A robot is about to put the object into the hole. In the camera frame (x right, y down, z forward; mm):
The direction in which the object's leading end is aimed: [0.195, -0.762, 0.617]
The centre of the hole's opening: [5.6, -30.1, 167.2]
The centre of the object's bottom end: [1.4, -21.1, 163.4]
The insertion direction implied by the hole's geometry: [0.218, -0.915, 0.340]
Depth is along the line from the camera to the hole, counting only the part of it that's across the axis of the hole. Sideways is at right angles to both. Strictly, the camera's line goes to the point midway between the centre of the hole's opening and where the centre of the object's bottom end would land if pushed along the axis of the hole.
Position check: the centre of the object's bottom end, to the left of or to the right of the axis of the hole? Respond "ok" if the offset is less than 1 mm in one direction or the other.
Left
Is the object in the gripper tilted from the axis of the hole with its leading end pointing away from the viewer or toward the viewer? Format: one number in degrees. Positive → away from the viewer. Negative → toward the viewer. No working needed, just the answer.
+18
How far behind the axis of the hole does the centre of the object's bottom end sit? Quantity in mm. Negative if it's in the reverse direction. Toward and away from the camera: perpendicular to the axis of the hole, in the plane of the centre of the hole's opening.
0
